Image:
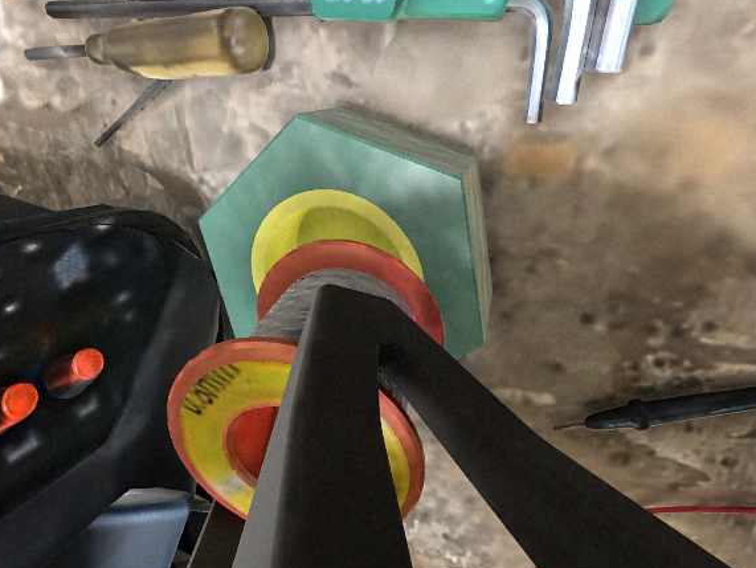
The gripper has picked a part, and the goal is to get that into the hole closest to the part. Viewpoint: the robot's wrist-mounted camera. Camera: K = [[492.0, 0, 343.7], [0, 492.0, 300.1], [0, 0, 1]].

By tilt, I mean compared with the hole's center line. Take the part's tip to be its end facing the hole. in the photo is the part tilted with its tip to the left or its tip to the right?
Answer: left
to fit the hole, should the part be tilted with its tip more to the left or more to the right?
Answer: right
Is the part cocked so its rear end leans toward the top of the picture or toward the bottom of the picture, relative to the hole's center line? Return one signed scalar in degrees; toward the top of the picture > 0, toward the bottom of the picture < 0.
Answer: -6
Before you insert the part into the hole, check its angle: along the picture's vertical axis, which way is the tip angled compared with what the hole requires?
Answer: Up
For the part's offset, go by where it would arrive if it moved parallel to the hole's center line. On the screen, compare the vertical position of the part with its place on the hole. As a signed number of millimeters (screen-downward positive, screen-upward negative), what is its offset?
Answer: -2.6 mm
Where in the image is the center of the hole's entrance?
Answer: (333, 280)
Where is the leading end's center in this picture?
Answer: (348, 324)
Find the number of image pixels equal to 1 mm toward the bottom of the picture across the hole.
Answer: 2.9
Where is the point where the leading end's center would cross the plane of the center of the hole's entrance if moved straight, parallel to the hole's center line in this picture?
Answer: (381, 278)
